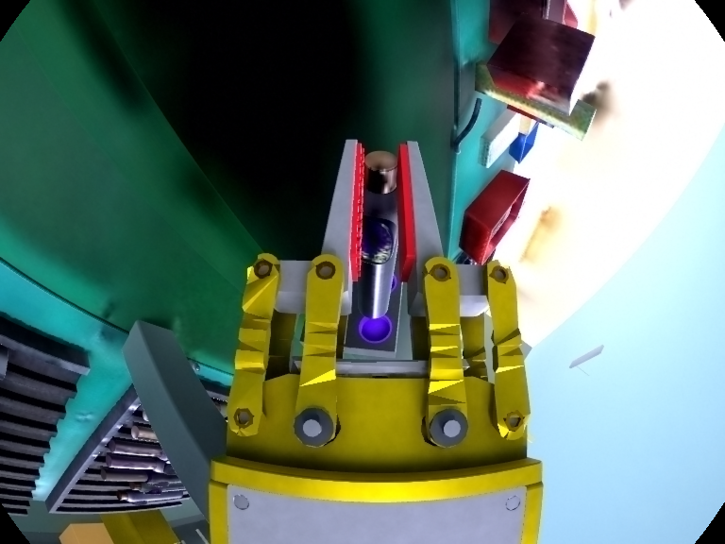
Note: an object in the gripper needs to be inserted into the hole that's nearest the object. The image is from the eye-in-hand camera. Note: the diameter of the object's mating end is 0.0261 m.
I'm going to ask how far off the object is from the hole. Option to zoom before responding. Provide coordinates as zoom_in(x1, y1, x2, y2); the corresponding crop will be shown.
zoom_in(330, 240, 470, 380)
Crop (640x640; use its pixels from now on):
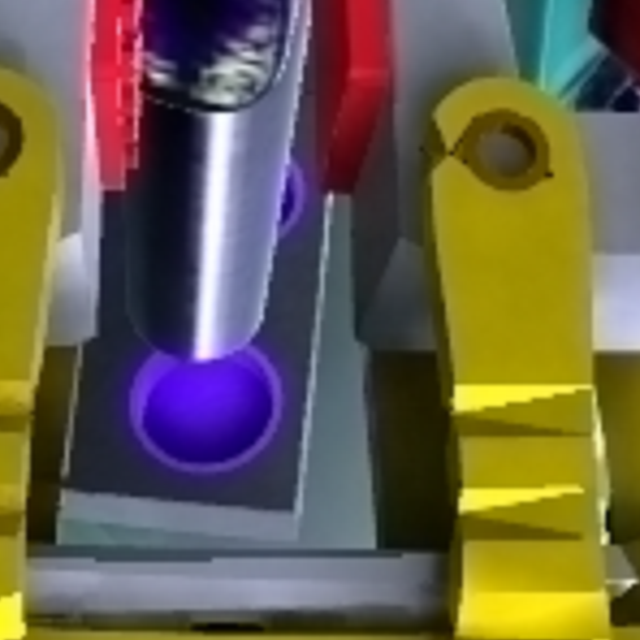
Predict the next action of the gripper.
Swing the object's tail end 6° left, pivoting on its leading end. Shift the object 8 mm away from the camera. Then push it straight in.
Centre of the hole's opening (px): (205, 401)
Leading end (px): (195, 301)
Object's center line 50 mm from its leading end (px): (204, 161)
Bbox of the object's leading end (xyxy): [126, 241, 263, 364]
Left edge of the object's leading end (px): (127, 310)
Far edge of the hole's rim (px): (195, 341)
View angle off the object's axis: 26°
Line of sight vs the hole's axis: 23°
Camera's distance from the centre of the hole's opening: 32.0 cm
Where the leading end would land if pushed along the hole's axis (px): (217, 429)
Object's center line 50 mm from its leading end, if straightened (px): (170, 157)
